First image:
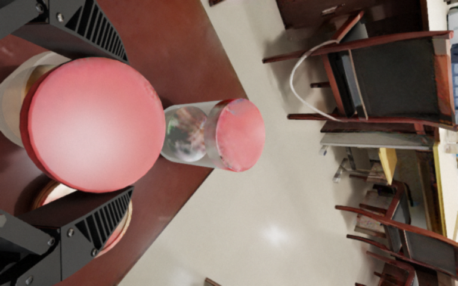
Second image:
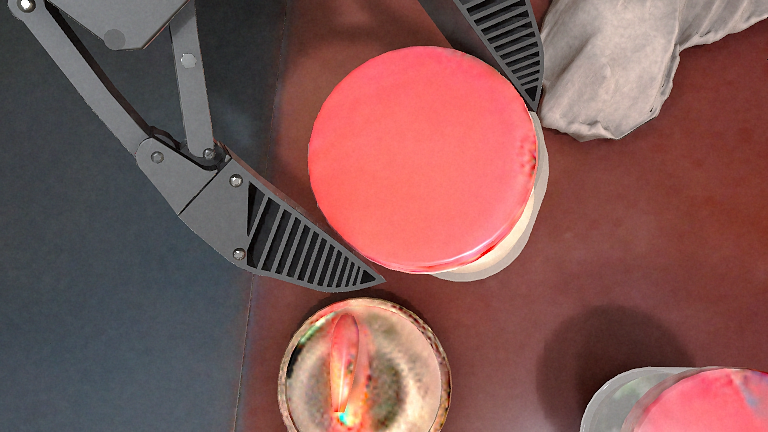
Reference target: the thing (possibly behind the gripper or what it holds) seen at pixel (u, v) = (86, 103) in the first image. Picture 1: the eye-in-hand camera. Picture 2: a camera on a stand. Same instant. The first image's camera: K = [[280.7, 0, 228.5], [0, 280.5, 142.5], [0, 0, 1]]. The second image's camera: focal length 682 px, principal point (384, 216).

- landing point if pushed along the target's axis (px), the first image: (87, 125)
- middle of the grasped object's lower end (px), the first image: (97, 125)
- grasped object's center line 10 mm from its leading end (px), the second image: (421, 157)
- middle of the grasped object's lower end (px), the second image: (423, 165)
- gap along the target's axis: 1.6 cm
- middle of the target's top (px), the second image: (452, 149)
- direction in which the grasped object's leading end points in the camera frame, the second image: [0.13, 0.19, 0.97]
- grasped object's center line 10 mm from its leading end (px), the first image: (104, 125)
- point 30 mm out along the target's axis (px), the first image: (105, 99)
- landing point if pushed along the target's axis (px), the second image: (427, 178)
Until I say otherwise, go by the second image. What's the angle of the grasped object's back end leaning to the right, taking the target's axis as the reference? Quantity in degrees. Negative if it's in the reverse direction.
0
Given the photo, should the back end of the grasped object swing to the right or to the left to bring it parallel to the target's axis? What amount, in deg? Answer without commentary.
0°
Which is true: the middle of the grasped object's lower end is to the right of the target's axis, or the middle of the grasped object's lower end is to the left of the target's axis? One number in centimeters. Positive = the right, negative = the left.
-1.1
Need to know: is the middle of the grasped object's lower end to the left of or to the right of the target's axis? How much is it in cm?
1.1 cm left
